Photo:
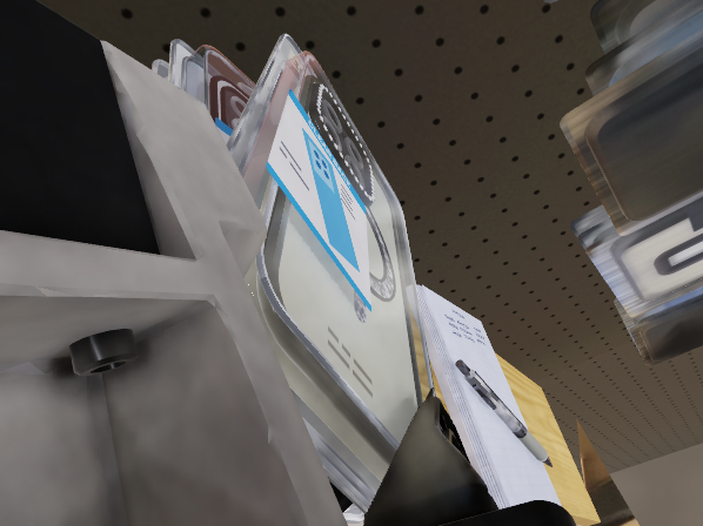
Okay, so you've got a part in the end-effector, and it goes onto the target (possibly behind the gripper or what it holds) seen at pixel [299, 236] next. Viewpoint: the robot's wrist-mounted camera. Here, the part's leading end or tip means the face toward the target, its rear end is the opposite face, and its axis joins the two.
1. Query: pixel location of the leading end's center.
[333, 218]
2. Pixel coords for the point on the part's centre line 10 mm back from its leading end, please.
[356, 206]
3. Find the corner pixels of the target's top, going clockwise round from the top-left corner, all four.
[204, 34], [333, 152], [419, 493], [207, 458]
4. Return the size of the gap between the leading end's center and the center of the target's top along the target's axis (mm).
16
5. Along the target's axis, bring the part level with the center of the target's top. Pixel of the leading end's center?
[300, 239]
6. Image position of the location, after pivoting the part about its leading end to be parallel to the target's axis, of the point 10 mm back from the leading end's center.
[354, 204]
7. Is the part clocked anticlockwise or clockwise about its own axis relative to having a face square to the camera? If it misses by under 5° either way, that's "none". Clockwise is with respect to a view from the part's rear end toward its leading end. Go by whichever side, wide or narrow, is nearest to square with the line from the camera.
Anticlockwise
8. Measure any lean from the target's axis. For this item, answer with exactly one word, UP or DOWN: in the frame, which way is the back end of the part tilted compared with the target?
DOWN
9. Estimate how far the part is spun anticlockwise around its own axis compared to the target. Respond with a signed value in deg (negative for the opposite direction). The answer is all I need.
-19
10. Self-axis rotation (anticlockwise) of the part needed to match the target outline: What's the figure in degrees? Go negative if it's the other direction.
19
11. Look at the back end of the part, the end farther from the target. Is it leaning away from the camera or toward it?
Away
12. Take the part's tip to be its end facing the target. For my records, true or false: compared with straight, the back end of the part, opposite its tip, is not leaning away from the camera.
False
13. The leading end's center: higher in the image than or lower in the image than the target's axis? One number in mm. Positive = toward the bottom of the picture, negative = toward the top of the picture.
1
